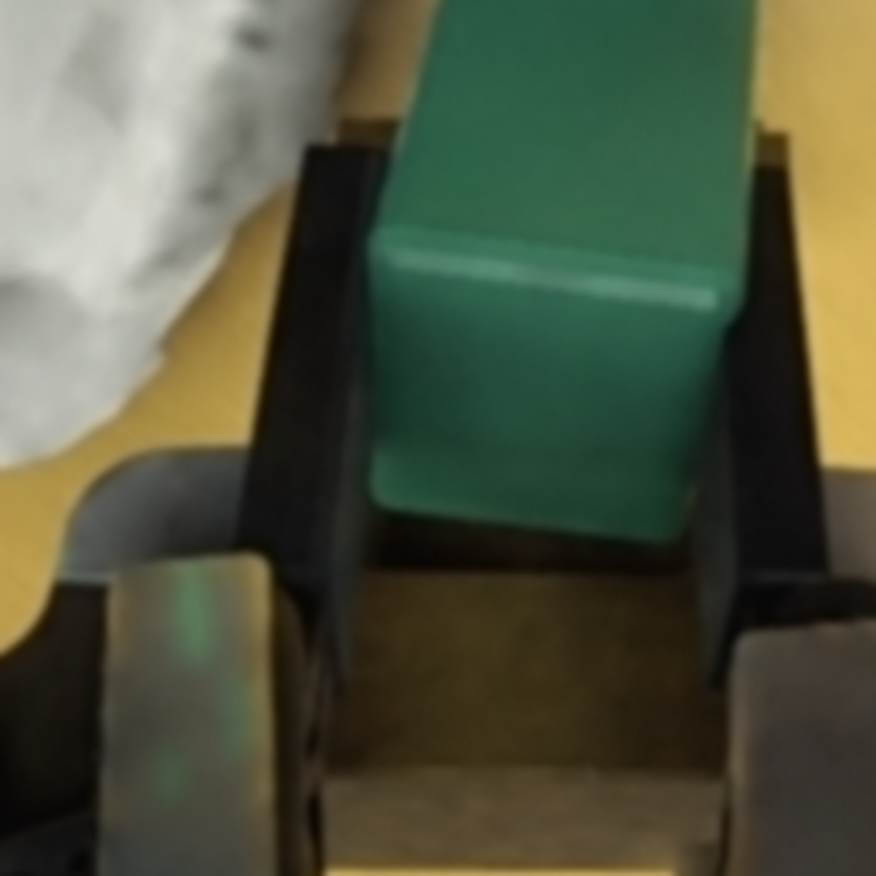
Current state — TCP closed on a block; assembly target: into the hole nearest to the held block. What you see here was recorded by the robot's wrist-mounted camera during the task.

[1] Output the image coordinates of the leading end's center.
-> [555, 351]
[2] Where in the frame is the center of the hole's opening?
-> [537, 361]
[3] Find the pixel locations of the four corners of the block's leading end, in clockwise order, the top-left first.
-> [449, 183], [709, 219], [680, 551], [368, 513]
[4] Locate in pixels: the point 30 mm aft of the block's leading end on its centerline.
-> [580, 144]
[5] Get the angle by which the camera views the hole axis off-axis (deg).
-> 32 deg
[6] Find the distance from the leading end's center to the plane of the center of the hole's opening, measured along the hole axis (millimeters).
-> 5 mm
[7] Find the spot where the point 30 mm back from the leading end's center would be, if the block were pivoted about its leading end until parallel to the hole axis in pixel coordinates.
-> [548, 165]
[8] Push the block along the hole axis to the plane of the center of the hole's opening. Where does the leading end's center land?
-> [556, 376]
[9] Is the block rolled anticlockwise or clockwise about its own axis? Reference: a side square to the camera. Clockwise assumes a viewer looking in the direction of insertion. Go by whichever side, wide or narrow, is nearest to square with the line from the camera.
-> Clockwise
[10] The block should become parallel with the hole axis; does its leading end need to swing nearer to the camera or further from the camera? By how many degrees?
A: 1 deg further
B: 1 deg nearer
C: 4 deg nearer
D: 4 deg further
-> D
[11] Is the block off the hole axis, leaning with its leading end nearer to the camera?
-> Yes
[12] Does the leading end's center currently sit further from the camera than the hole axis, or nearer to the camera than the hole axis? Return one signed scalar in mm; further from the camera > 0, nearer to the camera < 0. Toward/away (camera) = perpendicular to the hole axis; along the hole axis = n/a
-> -2
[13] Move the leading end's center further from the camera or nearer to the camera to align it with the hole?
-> Further
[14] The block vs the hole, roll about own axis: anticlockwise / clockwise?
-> Clockwise
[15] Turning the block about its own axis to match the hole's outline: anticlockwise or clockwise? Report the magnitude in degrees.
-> Anticlockwise, 4 deg
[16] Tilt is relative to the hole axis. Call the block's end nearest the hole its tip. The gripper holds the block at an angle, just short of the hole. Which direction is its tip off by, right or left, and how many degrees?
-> Left, 6 degrees
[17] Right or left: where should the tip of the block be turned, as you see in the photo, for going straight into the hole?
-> right
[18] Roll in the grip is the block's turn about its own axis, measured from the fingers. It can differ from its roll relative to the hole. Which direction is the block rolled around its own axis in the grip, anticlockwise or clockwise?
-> Clockwise
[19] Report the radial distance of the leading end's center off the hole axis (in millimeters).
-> 3 mm
